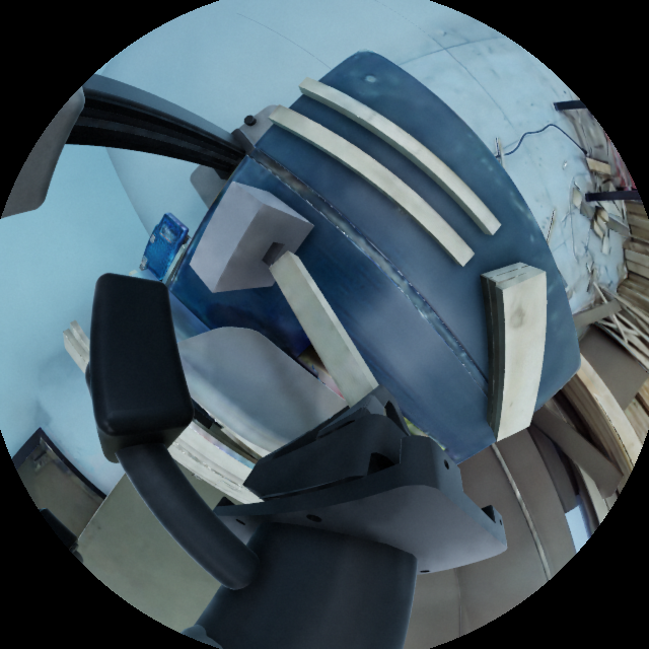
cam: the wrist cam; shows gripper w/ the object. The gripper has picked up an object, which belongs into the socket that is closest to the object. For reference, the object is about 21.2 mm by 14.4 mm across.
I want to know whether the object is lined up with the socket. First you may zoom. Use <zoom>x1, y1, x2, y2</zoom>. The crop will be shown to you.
<zoom>220, 190, 360, 330</zoom>
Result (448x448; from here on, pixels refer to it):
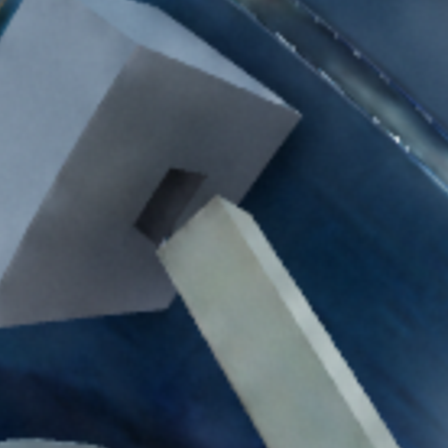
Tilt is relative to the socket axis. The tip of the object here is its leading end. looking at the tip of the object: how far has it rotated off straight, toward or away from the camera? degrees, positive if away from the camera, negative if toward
+14°
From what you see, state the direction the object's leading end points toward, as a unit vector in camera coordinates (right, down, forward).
[-0.49, -0.80, 0.35]
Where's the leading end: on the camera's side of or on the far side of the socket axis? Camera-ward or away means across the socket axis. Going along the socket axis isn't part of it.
Camera's side
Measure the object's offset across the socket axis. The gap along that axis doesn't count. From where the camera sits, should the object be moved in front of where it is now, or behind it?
behind
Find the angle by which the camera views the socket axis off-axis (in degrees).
61
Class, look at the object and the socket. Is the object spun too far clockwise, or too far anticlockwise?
clockwise
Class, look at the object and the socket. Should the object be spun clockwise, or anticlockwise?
anticlockwise
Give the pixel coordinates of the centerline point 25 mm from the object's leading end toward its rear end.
[245, 303]
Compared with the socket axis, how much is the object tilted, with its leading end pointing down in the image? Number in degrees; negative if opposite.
-13
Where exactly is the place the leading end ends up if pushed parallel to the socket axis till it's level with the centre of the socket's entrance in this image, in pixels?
[164, 197]
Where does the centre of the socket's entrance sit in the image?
[164, 210]
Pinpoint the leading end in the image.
[203, 231]
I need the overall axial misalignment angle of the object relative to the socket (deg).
19
